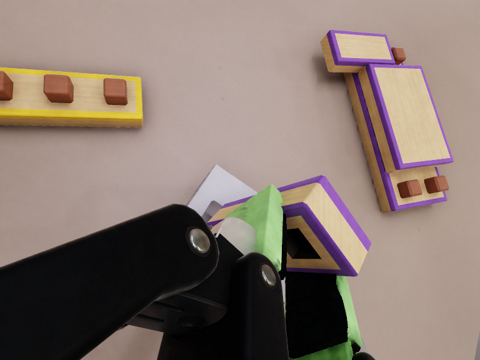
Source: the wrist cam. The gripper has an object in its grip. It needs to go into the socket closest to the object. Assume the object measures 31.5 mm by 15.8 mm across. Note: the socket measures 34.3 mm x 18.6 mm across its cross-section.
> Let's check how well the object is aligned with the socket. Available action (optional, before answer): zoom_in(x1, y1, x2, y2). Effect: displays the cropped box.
zoom_in(130, 100, 380, 350)
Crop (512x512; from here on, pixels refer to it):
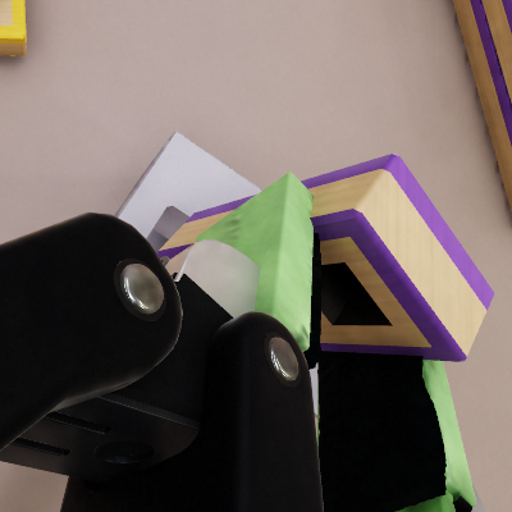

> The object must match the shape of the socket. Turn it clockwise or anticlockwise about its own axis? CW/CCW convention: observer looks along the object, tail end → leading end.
anticlockwise

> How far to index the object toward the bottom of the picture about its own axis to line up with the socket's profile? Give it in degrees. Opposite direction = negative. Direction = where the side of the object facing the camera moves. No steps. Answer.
13

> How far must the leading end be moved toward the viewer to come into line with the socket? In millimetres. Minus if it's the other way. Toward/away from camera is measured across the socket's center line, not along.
-0.4

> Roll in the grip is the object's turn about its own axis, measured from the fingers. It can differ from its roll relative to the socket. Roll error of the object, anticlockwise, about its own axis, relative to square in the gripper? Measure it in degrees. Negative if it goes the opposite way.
-8

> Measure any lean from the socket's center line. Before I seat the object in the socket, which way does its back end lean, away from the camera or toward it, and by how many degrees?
Away from the camera, by 16 degrees.

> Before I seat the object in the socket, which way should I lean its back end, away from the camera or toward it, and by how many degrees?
Toward the camera, by 16 degrees.
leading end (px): (214, 280)
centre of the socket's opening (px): (205, 269)
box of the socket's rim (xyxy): [129, 203, 275, 336]
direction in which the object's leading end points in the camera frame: [-0.56, 0.22, 0.80]
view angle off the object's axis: 33°
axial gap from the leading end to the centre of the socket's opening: 7.5 mm
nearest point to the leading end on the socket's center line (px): (213, 267)
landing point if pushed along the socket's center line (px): (206, 281)
